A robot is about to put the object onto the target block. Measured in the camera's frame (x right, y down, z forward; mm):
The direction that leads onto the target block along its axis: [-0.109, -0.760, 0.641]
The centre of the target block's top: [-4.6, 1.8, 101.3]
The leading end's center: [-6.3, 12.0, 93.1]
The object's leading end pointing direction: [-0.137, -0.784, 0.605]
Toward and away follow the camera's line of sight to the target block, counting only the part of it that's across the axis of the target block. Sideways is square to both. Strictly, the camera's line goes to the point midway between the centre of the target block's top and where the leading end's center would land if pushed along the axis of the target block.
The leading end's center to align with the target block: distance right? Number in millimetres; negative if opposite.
+3.1
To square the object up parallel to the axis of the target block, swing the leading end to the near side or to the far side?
Far side
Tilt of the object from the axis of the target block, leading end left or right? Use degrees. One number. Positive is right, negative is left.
-2
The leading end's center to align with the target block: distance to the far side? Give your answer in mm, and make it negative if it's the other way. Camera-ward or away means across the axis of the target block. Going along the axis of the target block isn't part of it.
-0.3
